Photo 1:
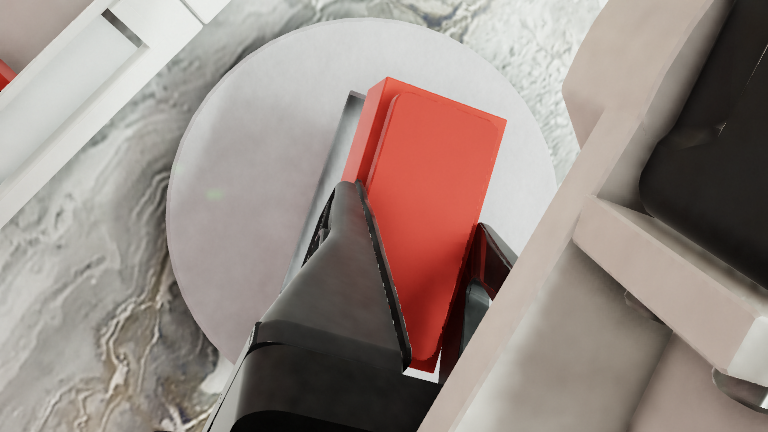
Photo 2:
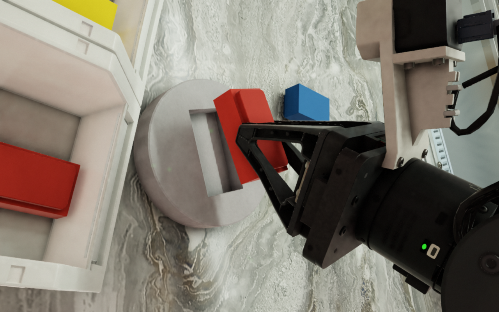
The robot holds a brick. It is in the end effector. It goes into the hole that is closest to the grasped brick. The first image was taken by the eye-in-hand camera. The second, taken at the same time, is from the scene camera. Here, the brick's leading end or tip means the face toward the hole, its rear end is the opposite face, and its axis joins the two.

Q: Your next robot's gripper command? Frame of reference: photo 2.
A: Tilt the brick's rear end 6° toward the bottom of the picture and 5° to the near side, pivoting on its leading end. Move the brick 1.7 mm toward the bottom of the picture. Then slide it straight in.
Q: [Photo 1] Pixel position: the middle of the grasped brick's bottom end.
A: (390, 224)
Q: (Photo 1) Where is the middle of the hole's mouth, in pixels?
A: (369, 219)
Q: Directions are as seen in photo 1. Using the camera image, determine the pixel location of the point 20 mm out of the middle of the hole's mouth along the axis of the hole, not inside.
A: (378, 226)
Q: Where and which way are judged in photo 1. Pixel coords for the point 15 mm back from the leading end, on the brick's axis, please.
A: (405, 225)
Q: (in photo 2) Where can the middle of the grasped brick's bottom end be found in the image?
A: (241, 139)
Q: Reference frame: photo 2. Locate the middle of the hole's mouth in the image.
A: (216, 150)
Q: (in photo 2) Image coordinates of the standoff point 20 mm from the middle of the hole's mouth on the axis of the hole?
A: (232, 145)
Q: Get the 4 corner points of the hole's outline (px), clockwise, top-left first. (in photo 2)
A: (188, 109), (224, 107), (243, 188), (208, 197)
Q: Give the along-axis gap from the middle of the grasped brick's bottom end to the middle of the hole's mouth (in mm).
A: 30.6
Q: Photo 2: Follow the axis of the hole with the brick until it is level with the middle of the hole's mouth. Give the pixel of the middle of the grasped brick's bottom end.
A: (217, 148)
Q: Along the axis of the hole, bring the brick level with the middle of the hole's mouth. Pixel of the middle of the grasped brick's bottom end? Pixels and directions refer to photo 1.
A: (374, 214)
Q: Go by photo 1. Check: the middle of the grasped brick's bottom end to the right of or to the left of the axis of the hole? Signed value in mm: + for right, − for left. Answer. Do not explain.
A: 1.6
